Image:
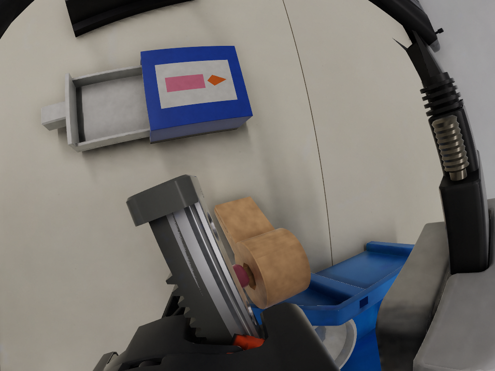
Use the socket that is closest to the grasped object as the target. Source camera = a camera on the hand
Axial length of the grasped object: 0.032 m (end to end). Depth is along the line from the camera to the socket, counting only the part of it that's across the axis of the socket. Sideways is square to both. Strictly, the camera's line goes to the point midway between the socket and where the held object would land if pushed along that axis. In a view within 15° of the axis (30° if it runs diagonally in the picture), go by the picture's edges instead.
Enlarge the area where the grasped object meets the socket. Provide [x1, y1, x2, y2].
[190, 220, 290, 320]
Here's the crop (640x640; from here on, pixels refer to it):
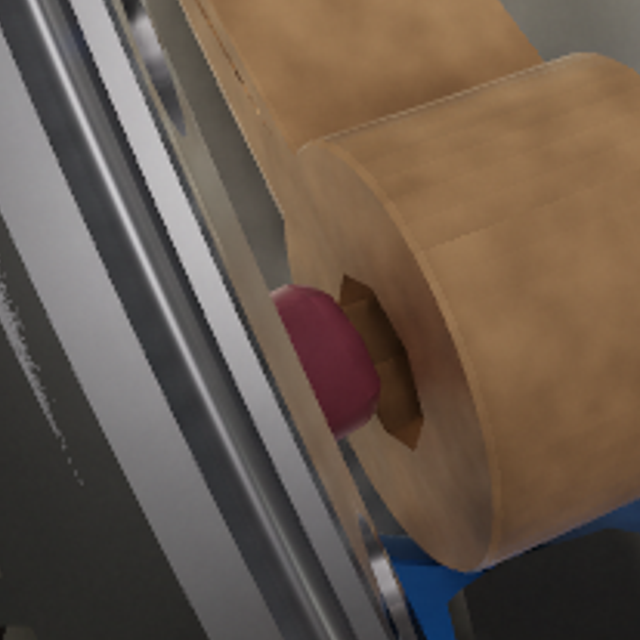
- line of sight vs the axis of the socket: 73°
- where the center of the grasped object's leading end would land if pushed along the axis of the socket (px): (372, 333)
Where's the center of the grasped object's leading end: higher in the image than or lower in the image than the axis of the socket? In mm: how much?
higher, 3 mm
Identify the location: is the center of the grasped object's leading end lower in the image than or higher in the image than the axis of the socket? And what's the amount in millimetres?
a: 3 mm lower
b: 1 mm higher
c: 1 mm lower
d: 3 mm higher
d
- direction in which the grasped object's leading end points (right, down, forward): [0.83, -0.35, 0.44]
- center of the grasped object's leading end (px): (344, 344)
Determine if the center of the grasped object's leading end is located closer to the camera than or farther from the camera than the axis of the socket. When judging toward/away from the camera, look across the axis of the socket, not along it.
closer
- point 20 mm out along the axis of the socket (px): (165, 438)
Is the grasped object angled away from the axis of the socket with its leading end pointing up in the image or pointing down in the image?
up
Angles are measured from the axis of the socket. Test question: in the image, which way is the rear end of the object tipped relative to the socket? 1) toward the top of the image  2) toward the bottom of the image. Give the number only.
2
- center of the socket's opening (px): (378, 362)
